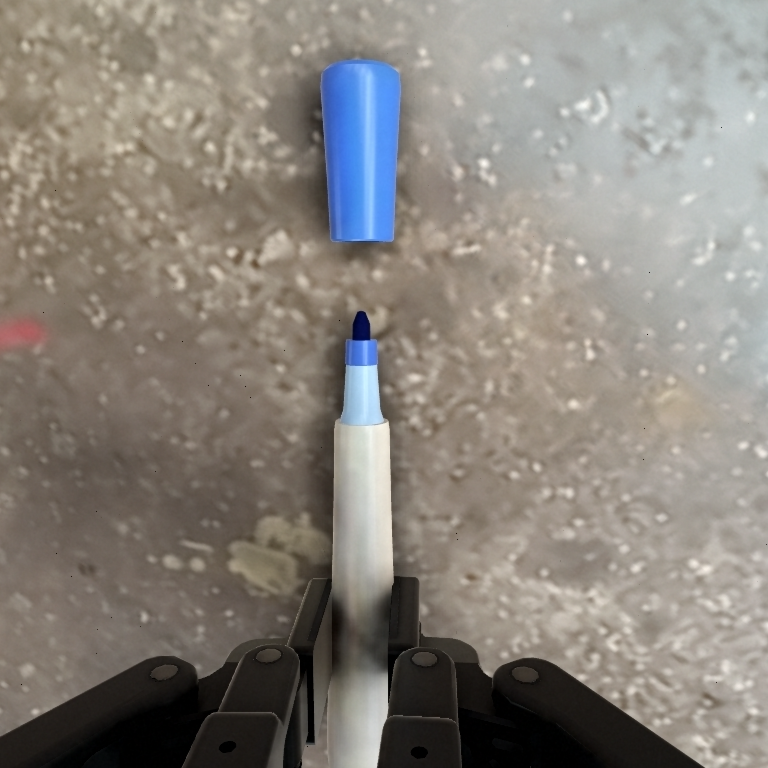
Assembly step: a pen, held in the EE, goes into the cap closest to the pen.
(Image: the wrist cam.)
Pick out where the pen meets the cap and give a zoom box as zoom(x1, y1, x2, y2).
zoom(240, 190, 500, 450)
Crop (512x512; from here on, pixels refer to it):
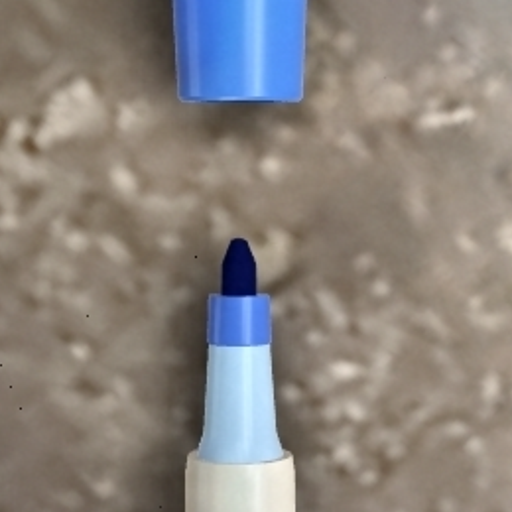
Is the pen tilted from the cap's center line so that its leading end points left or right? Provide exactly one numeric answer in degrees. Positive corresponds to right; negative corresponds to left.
0
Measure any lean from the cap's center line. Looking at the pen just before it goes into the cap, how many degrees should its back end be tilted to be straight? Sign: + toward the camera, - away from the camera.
-5°
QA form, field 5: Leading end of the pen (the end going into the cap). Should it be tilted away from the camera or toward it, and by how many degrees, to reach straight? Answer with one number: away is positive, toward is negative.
-5°
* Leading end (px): [238, 237]
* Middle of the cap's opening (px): [240, 101]
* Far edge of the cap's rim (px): [240, 102]
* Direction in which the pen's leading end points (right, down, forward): [0.00, -0.99, -0.13]
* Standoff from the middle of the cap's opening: 16 mm
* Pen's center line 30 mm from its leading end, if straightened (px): [240, 469]
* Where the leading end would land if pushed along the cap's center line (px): [237, 101]
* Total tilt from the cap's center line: 5 deg
